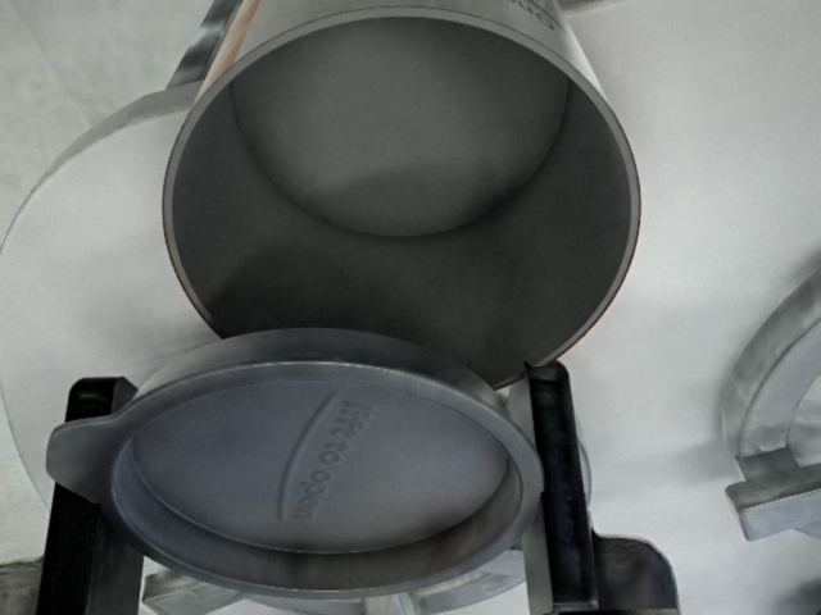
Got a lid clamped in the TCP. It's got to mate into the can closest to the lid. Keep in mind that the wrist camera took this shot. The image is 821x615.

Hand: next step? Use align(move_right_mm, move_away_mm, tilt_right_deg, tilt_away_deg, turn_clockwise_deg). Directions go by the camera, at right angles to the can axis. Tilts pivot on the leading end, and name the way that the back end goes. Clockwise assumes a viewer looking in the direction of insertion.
align(9.9, -34.4, -1, -5, 0)

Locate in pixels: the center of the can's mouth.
(402, 244)

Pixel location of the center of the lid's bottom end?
(323, 459)

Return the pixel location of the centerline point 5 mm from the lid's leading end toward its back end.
(322, 487)

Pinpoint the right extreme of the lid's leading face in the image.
(515, 463)

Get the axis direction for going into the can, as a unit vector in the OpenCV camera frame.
[-0.02, -0.65, 0.76]

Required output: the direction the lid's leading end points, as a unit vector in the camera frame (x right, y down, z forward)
[-0.03, -0.71, 0.70]

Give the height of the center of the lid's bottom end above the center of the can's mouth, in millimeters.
9.9

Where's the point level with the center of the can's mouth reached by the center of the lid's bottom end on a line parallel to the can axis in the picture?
(328, 411)

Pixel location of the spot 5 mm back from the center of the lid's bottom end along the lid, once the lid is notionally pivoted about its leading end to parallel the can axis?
(321, 486)
